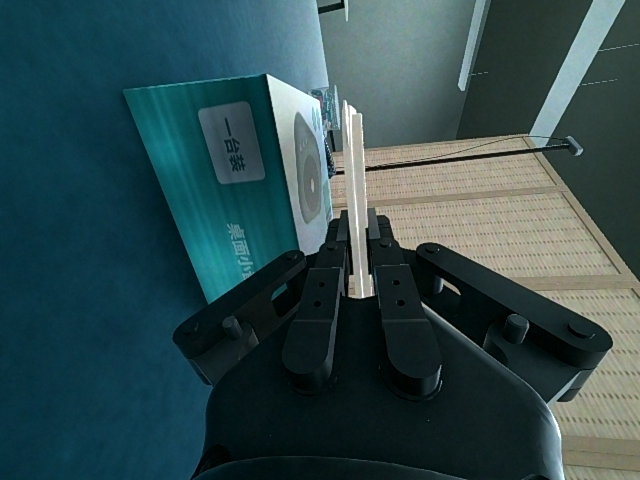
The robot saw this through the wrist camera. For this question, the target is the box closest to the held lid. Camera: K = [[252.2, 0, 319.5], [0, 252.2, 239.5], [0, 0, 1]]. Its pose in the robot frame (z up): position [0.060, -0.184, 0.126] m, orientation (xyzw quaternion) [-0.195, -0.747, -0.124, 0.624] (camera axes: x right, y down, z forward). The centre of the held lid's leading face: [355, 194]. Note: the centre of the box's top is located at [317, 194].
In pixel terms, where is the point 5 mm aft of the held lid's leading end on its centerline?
[361, 194]

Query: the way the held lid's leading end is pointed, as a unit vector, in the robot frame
[0.00, 0.00, -1.00]

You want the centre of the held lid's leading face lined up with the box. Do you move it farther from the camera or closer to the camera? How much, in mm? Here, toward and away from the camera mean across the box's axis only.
Hard to tell from this view: probably between 3 mm closer and 17 mm farther. I'd look again from closer, or from another side.

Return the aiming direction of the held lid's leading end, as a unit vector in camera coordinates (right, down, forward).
[-0.98, 0.06, 0.19]

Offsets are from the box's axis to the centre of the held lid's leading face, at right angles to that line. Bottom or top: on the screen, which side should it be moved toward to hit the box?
top

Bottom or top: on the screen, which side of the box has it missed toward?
bottom

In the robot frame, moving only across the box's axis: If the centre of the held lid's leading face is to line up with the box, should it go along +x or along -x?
-x

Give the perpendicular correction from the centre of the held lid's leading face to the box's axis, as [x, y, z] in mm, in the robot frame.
[-14.2, 0.5, 0.0]

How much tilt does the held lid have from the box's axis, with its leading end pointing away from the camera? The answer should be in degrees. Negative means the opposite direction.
0.0

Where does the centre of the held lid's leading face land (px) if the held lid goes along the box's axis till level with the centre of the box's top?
[314, 198]

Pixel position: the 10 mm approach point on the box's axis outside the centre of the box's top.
[328, 193]
